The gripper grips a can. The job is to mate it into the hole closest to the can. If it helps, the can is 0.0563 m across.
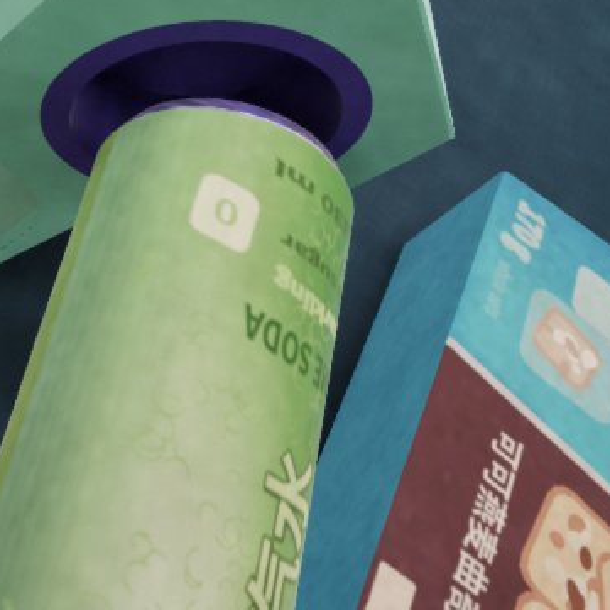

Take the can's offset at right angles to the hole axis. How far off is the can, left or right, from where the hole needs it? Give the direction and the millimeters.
4.4 mm right

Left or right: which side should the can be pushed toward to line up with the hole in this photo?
left

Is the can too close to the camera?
No.

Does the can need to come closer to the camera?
Yes.

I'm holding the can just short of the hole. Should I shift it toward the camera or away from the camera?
I should shift it toward the camera.

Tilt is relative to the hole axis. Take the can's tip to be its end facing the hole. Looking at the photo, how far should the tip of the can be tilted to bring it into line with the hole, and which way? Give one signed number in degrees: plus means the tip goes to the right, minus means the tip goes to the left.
-14.1°

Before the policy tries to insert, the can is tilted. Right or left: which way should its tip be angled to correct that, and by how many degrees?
Left, 14.1 degrees

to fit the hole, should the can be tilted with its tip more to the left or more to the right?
left

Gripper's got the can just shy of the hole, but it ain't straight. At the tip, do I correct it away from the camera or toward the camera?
Toward
